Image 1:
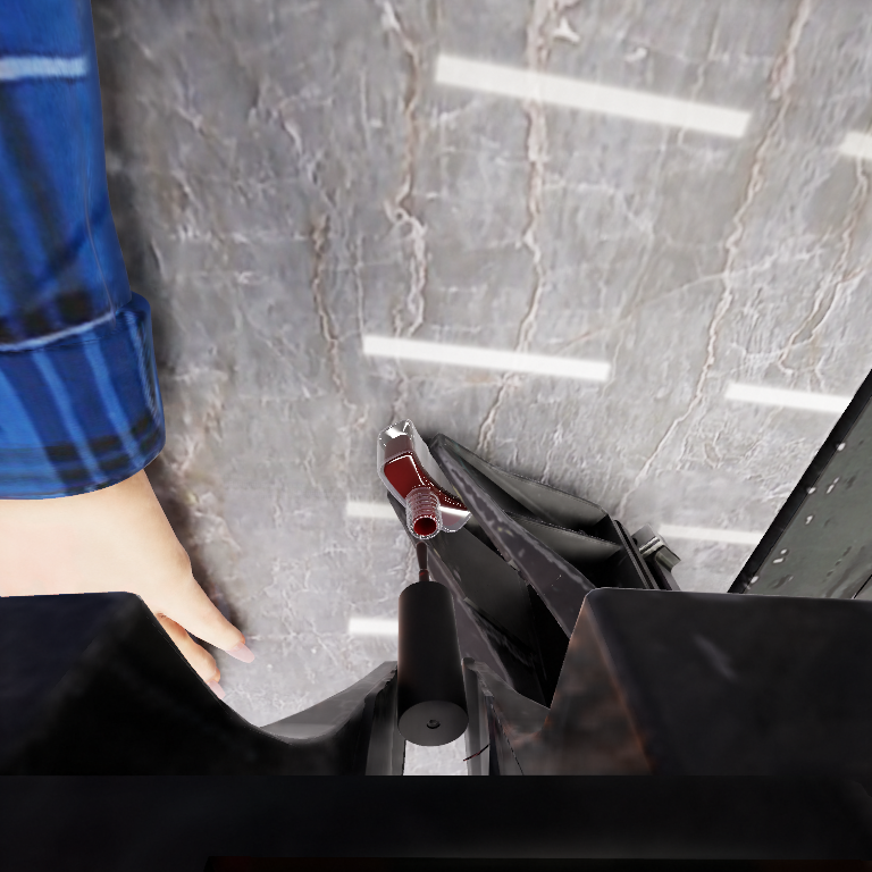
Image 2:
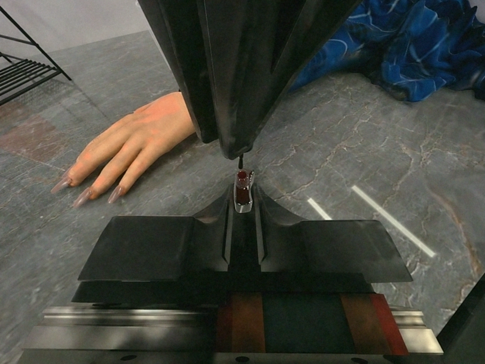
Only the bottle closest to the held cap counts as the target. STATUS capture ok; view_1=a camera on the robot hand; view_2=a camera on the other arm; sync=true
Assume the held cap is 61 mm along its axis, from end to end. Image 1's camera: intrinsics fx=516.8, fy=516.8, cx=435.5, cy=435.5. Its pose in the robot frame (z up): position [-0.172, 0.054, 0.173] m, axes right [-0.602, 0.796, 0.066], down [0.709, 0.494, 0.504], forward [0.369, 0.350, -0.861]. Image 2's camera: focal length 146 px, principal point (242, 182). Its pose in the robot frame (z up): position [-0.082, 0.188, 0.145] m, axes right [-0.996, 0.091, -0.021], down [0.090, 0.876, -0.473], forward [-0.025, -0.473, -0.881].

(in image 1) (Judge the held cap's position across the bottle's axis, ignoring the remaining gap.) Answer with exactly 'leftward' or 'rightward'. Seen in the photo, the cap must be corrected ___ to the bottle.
rightward
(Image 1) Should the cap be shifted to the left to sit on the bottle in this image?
No
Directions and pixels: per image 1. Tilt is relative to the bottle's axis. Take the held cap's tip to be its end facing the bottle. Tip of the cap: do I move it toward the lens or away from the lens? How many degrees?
Toward the lens, 4.8°
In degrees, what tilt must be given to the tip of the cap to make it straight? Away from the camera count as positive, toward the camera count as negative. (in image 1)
-4.8°
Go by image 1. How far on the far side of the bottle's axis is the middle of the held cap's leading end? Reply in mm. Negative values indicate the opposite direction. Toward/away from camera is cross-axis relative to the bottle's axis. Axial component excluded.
0
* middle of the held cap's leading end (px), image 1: (421, 545)
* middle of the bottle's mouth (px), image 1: (425, 526)
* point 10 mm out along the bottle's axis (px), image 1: (426, 547)
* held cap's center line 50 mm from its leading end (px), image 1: (429, 680)
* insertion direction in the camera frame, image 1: [-0.07, -0.50, 0.86]
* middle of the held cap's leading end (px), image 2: (240, 167)
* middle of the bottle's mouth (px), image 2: (242, 175)
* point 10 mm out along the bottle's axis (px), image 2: (241, 168)
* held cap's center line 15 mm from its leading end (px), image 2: (241, 154)
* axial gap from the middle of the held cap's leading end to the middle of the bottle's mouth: 9 mm
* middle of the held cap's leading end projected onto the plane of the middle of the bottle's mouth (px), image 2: (240, 173)
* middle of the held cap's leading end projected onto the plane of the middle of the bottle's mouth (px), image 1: (420, 526)
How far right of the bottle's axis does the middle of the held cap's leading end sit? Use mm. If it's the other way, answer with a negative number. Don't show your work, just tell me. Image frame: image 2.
-1
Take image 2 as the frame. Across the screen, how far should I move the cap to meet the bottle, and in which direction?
1 mm to the right
